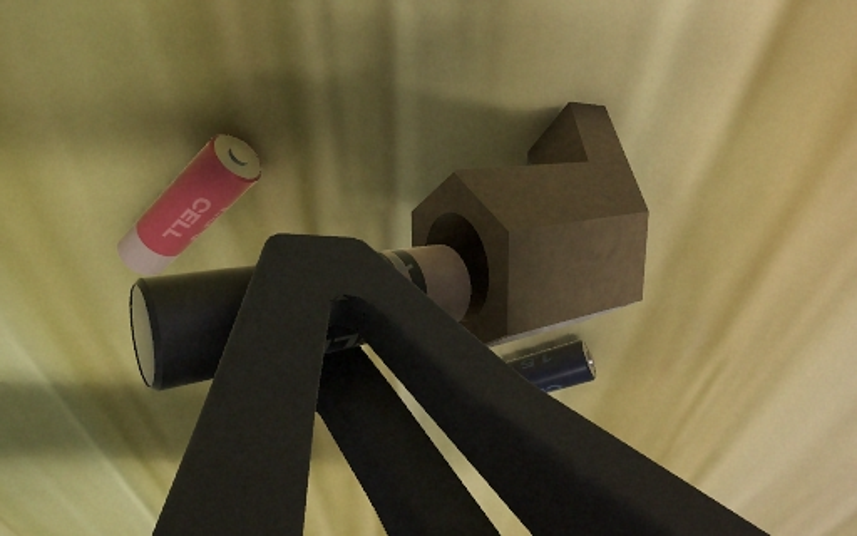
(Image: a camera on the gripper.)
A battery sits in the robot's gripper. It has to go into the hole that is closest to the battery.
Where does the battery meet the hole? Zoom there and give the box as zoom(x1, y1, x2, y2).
zoom(150, 0, 660, 510)
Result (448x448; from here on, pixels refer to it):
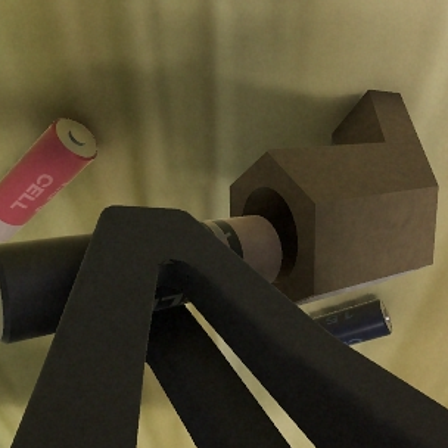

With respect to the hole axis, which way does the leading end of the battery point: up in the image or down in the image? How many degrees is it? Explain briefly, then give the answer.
Leading end at [264, 249]
30 mm back along its center line: [126, 272]
If it were straight, that would be at [121, 277]
The difference has a component of 3.5 px up in the image
At about 5.91 px/mm, that's 3.5 / 5.91 = 0.6 mm
Its back end leans asin(0.6 / 30) = 1° that way, so its leading end points down in the image
Answer: down, 1 degree

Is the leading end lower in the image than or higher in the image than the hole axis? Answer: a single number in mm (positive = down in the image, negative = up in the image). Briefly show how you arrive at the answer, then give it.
Leading end at [264, 249], hole at [267, 235]
Gap along the axis ≈ 1.3 mm
Pushed straight in, it lands at [269, 248]
Its miss has a component of 13.6 px down in the image
Scale that way ≈ 4.88 px/mm
Offset = 13.6 / 4.88 = 2.8 mm
Answer: 2.8

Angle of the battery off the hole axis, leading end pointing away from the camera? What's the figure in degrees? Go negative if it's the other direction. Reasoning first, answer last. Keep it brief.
Leading end at [264, 249]
30 mm back along its center line: [126, 272]
If it were straight, that would be at [121, 277]
The difference has a component of 5.7 px closer to the camera
At about 1.81 px/mm, that's 5.7 / 1.81 = 3.1 mm
Its back end leans asin(3.1 / 30) = 6° that way, so its leading end points farther from the camera
Answer: 6
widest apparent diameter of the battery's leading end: 68 px
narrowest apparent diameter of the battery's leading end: 43 px
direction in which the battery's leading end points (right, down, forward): [0.79, -0.11, 0.61]
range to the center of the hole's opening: 10.1 cm
